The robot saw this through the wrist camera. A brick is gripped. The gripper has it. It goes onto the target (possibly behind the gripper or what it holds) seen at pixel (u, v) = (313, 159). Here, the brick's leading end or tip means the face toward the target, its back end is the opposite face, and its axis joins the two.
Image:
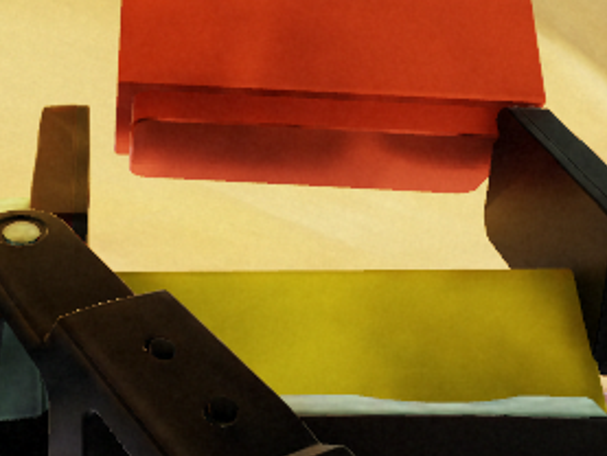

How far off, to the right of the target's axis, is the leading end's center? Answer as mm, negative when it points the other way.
-2.2
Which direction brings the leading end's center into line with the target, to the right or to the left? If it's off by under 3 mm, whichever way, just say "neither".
neither
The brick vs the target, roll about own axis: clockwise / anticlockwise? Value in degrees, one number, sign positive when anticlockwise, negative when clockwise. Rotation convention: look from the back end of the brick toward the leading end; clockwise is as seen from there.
-1
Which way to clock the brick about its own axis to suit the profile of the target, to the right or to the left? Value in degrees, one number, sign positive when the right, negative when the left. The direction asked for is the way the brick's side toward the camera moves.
-1
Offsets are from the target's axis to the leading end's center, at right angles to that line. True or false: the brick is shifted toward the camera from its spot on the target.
True
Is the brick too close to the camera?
Yes.
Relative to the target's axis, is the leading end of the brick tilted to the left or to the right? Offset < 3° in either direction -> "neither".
left
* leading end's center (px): (303, 300)
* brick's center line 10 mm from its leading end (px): (311, 374)
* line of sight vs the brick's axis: 77°
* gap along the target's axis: 25.2 mm
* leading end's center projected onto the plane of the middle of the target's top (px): (298, 131)
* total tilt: 4°
